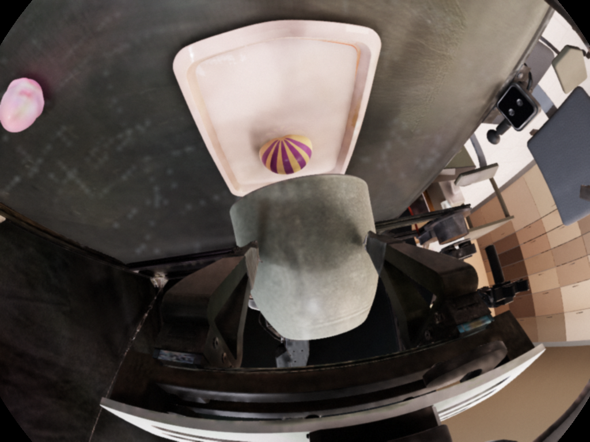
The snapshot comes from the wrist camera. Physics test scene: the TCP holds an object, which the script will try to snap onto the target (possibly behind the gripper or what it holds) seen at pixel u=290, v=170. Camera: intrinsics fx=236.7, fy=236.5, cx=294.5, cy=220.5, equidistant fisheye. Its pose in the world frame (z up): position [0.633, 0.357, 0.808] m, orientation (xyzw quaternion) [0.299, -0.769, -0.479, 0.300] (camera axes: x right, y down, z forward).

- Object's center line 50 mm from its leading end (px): (310, 256)
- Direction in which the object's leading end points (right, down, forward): [-0.18, -0.96, 0.21]
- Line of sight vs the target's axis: 57°
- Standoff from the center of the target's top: 41.0 mm
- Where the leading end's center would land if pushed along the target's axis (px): (292, 165)

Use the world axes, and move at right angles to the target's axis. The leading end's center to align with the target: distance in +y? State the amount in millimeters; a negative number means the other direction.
7.8

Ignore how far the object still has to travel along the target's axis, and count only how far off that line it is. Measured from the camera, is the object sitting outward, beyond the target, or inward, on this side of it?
Inward

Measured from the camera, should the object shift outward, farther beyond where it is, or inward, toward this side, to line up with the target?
Outward

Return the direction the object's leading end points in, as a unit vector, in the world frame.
[0.13, -0.10, -0.99]

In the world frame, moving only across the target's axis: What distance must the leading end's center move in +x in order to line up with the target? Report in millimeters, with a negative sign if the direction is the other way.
-5.4

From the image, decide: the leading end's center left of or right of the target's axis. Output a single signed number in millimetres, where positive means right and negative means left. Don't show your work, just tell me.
3.3

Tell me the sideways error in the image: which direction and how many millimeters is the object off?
Right, 3.3 mm

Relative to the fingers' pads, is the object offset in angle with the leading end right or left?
Left

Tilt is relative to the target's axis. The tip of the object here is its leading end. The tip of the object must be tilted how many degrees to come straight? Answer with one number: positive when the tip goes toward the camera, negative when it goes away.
-9°
